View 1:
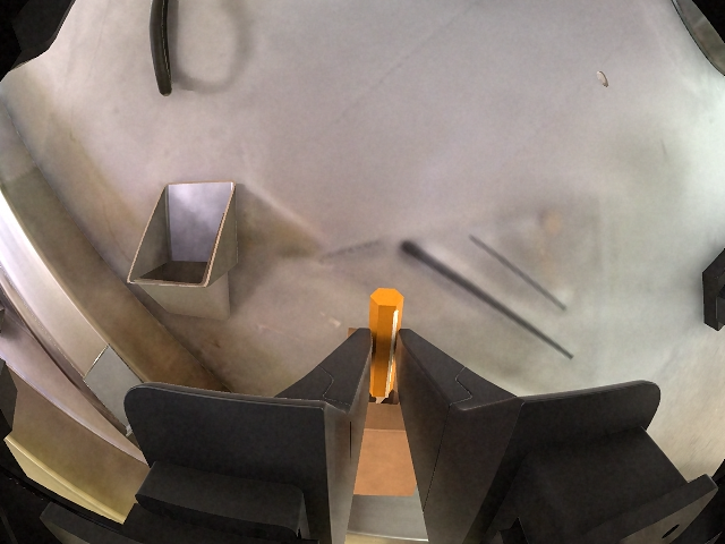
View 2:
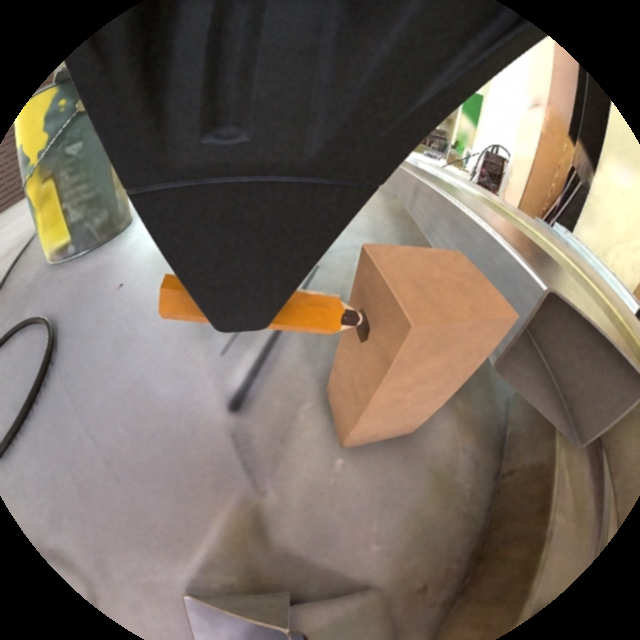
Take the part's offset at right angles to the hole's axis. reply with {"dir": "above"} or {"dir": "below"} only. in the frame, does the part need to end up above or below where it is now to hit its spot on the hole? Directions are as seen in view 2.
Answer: {"dir": "below"}
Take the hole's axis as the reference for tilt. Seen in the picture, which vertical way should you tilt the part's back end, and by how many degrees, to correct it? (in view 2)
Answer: Down, 8°
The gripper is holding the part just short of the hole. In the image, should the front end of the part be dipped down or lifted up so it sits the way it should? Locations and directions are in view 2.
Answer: up
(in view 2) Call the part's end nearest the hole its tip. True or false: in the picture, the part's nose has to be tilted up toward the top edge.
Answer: True
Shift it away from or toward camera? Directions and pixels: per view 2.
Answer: Away
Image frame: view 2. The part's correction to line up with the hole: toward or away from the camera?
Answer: Away
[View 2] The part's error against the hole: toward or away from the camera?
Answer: Toward
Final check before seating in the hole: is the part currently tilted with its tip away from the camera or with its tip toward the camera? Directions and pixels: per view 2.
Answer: It is tilted with its tip 13° away from the camera.
